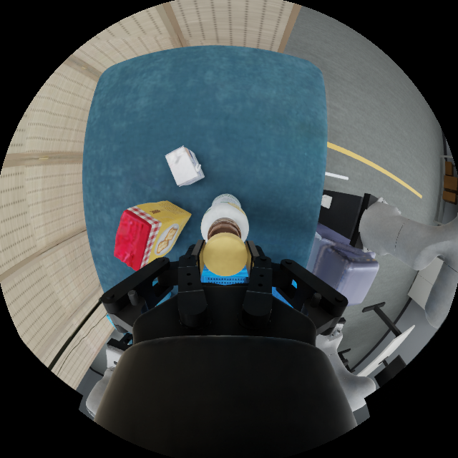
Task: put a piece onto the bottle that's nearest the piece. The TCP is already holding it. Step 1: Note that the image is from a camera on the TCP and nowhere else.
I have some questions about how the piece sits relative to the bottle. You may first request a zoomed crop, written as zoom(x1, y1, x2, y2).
zoom(170, 190, 270, 290)
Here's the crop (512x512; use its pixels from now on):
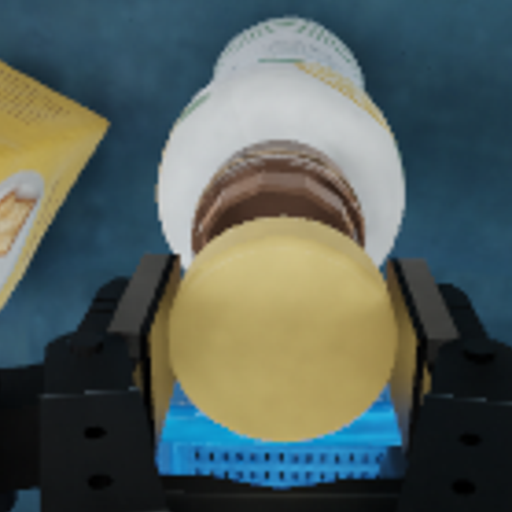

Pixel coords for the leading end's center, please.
(283, 316)

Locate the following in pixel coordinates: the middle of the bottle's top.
(276, 263)

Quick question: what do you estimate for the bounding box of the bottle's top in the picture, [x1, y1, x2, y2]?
[194, 184, 359, 337]

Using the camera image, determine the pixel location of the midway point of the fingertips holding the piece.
(282, 315)

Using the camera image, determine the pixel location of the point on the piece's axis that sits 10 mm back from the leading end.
(282, 340)

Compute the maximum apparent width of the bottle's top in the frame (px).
165 px

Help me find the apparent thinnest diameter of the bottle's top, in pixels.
152 px

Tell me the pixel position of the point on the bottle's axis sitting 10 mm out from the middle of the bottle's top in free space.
(275, 282)

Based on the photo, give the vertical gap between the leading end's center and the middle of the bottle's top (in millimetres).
19 mm

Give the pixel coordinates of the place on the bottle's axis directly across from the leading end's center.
(274, 300)

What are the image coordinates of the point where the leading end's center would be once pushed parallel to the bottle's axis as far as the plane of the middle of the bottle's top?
(284, 277)

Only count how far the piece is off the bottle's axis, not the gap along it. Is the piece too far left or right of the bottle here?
right

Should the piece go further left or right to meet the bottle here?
left

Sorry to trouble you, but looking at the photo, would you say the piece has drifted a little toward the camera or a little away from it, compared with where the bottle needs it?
away
